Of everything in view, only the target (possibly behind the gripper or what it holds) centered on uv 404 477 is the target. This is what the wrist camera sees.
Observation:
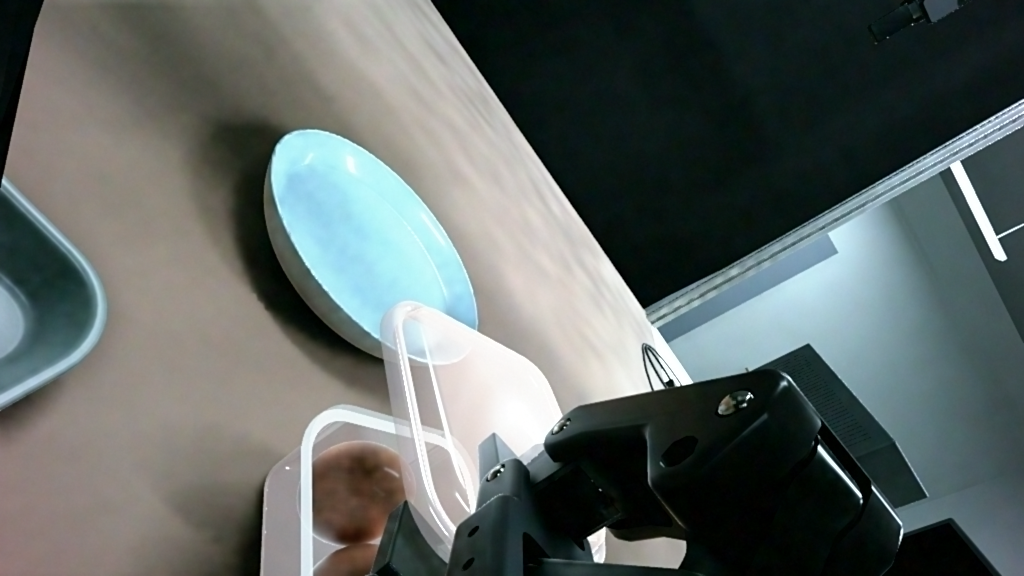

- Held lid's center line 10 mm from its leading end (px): (512, 423)
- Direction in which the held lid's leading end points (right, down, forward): [-0.75, 0.59, 0.29]
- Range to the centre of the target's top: 21.9 cm
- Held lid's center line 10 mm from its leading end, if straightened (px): (513, 425)
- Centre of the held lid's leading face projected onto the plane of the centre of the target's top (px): (417, 476)
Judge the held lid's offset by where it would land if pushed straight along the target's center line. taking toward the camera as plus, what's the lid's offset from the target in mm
-6.9 mm
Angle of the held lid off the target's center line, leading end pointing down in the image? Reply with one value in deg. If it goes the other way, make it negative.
5.6
